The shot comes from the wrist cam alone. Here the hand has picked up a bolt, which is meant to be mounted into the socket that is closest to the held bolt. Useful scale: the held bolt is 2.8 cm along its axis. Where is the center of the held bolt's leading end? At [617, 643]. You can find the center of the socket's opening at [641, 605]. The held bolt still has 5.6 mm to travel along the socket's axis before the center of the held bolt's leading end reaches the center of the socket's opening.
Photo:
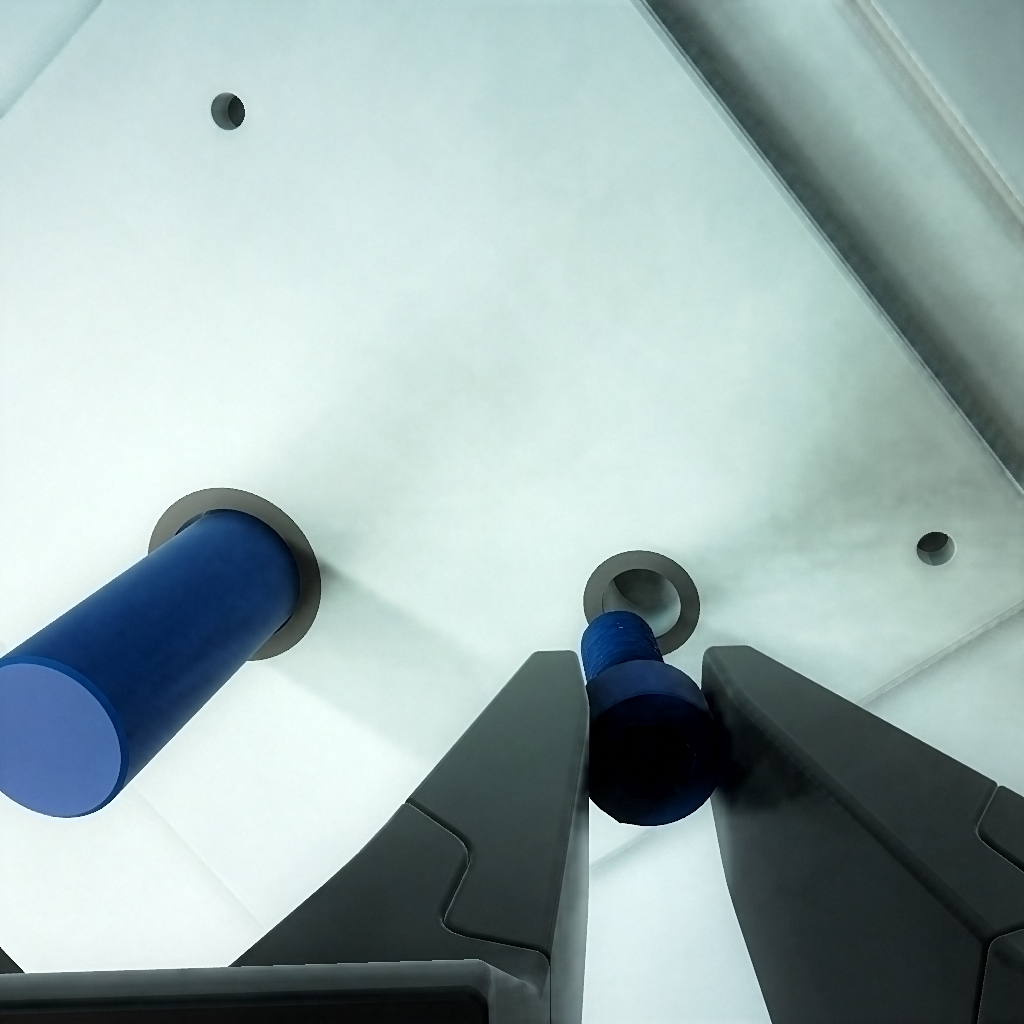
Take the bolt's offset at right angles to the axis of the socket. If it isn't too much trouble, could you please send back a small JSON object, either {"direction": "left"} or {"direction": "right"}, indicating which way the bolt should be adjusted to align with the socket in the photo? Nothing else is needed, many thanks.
{"direction": "right"}
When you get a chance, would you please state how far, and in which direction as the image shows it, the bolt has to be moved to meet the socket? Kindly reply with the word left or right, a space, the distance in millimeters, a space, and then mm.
right 1.4 mm
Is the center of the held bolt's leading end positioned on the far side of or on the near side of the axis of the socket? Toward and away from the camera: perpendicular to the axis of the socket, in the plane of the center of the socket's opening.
far side
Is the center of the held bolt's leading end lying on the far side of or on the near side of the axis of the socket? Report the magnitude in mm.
2.7 mm to the far side
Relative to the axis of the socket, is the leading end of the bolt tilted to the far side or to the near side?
far side
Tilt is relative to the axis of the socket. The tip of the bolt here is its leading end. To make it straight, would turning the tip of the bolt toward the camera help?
Yes
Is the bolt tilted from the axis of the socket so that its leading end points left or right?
left
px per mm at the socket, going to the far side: 8.2
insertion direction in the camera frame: [0.20, -0.31, 0.93]
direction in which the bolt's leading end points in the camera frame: [-0.02, -0.25, 0.97]
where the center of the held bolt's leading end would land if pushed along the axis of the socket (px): [623, 623]
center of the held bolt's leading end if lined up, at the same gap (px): [635, 625]
